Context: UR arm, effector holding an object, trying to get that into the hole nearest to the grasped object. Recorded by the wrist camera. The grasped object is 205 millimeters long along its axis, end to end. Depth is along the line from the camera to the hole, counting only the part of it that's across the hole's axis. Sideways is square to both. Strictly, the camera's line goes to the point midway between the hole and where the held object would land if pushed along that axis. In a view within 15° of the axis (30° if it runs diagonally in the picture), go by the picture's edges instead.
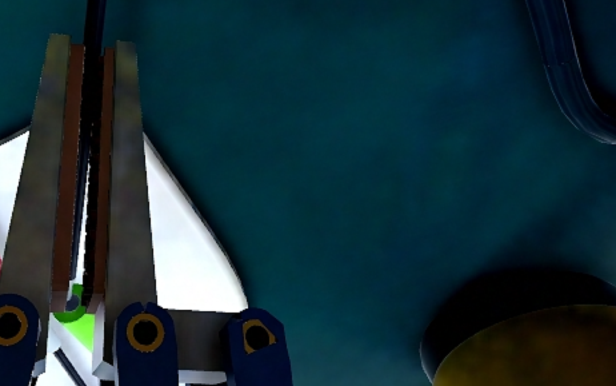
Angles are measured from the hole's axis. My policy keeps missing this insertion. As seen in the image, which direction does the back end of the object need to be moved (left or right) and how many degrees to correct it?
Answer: Left, 29 degrees

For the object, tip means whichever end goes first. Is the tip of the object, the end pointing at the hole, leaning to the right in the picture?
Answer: No

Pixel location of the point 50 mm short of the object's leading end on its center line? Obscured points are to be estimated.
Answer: (80, 165)

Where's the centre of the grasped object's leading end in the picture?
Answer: (67, 297)

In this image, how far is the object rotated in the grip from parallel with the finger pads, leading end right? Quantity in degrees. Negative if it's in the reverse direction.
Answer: 0

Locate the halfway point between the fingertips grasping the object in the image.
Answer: (88, 80)

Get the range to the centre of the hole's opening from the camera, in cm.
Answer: 17.1 cm
